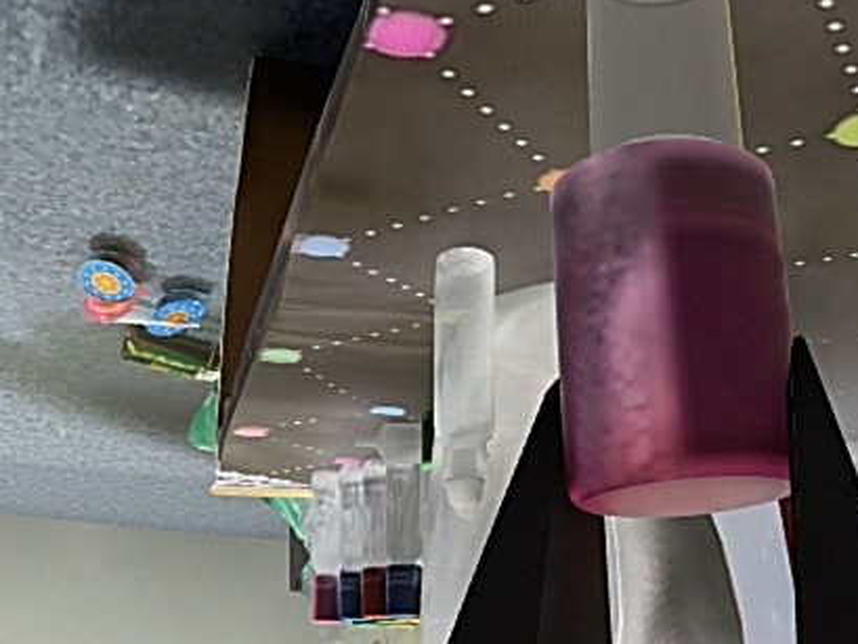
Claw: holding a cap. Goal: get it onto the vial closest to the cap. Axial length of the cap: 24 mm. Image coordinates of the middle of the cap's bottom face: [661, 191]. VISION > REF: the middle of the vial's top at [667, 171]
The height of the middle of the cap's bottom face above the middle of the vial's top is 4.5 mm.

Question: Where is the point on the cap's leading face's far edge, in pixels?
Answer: [664, 237]
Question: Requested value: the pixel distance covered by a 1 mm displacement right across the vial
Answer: 12.3
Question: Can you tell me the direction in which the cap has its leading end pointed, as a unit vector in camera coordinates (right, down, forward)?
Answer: [-0.09, -0.96, 0.27]
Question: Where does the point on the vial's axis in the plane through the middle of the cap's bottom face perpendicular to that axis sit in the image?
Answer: [671, 221]
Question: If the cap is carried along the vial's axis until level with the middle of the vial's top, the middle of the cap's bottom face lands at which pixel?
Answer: [658, 139]
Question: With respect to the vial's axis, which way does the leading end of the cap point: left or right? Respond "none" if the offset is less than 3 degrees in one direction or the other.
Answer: none
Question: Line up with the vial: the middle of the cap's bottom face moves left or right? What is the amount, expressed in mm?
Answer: 0.6 mm right
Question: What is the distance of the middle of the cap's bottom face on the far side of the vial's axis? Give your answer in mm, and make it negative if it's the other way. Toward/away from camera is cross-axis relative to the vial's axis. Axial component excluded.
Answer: -5.5
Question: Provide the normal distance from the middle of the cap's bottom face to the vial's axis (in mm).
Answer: 5.5
